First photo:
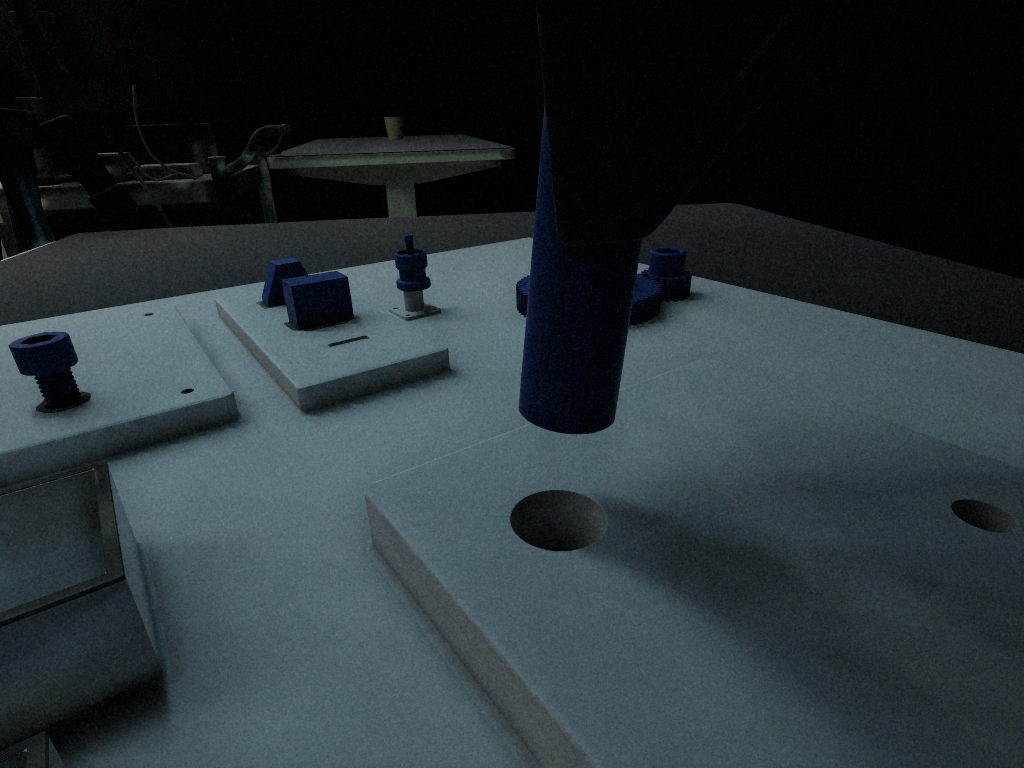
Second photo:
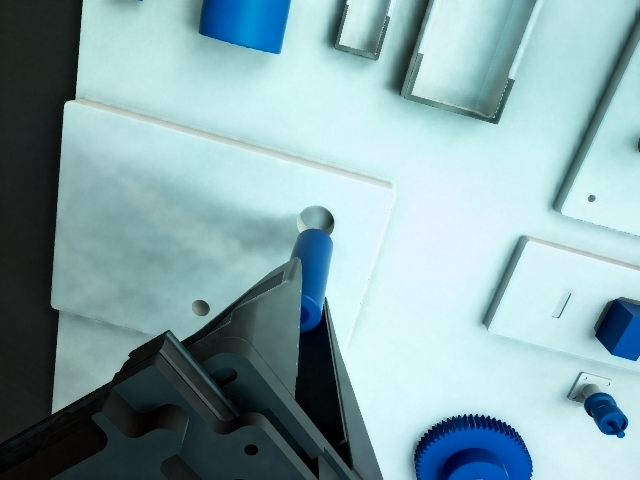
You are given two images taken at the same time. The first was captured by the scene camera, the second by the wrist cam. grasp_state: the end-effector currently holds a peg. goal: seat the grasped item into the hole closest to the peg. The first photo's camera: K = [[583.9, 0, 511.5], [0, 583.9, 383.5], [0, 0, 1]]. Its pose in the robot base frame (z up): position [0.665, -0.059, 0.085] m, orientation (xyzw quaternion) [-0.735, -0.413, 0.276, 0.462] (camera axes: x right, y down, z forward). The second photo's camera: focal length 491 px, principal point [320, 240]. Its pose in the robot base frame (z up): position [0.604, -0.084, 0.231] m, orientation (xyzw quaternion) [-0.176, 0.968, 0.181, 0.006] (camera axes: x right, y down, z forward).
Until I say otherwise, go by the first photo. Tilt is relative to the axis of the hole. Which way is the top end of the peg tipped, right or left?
It's tipped right.
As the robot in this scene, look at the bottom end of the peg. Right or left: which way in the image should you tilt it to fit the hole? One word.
right
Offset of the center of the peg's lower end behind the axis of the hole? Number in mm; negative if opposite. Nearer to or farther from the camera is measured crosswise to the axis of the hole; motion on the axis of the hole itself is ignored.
+3.3
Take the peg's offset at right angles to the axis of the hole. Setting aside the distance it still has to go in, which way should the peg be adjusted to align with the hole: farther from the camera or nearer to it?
Nearer
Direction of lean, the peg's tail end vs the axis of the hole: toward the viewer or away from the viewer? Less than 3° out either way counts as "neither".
Away
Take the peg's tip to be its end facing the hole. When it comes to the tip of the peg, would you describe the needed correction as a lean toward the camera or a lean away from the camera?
Away
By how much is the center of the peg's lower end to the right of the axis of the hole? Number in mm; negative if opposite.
+1.0
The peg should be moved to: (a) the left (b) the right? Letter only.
a
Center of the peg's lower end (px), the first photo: [566, 414]
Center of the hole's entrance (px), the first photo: [558, 517]
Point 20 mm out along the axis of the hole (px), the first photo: [559, 417]
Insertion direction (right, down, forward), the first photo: [0.02, 0.91, 0.42]
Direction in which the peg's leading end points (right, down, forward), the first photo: [-0.08, 0.93, 0.36]
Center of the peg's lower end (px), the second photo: [314, 245]
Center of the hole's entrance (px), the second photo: [315, 223]
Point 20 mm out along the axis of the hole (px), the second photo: [311, 238]
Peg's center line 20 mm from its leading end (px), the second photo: [308, 269]
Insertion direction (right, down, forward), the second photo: [0.07, -0.35, 0.93]
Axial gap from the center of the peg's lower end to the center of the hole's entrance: 18.9 mm
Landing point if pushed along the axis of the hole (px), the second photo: [317, 230]
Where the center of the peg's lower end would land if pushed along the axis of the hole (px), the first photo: [564, 506]
